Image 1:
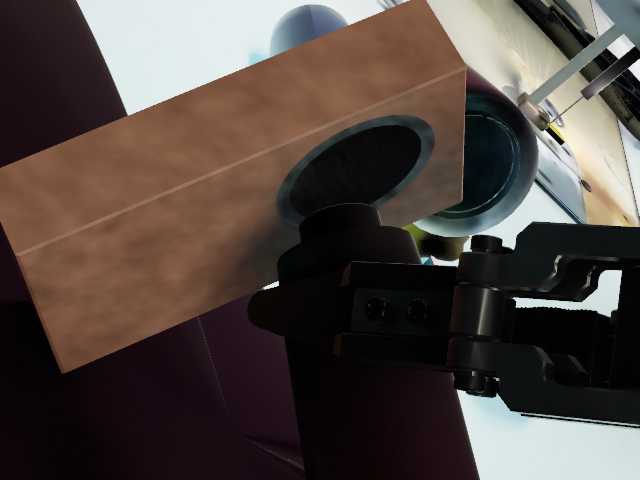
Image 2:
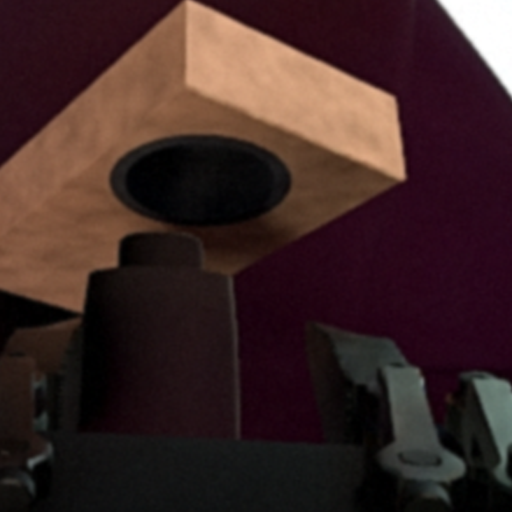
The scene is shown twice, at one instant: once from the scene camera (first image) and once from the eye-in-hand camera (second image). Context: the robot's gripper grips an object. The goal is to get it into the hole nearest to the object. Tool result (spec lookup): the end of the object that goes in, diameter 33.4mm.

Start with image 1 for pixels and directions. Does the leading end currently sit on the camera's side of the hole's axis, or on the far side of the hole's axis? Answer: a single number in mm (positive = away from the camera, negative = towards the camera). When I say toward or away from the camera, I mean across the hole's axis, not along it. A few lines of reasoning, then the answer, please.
Image 1: leading end at (338, 217), hole at (356, 173)
Image 2: leading end at (161, 237), hole at (199, 184)
Let g be the gap along the axis, d the offset away from image 1's camera, and s the offset to the right in image 1
s ≈ -8.6 mm
In image 1 it looks 6.8 mm out along the axis: 0.88 g + 0.48 d + 0.01 s = 6.8
In image 2 it looks -8.7 mm across the axis (right is positive): 0.91 d + 0.41 s = -8.7
Solving: g = 10.9 mm, d = -5.7 mm
=> -5.7
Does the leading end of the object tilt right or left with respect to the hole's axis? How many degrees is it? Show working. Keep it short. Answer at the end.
Leading end at (338, 217)
50 mm back along its center line: (380, 424)
If it were straight, that would be at (435, 394)
The difference has a component of 63.0 px left
At about 4.55 px/mm, that's 63.0 / 4.55 = 13.8 mm
Its back end leans asin(13.8 / 50) = 16° that way, so its leading end points right
=> 16 degrees right
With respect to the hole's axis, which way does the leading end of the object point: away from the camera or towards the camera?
Towards
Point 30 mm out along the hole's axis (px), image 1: (412, 273)
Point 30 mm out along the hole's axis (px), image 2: (199, 306)
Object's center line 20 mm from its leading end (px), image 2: (159, 327)
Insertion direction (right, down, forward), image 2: [0.04, -0.83, 0.56]
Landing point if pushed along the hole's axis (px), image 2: (162, 195)
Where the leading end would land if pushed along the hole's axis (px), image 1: (318, 180)
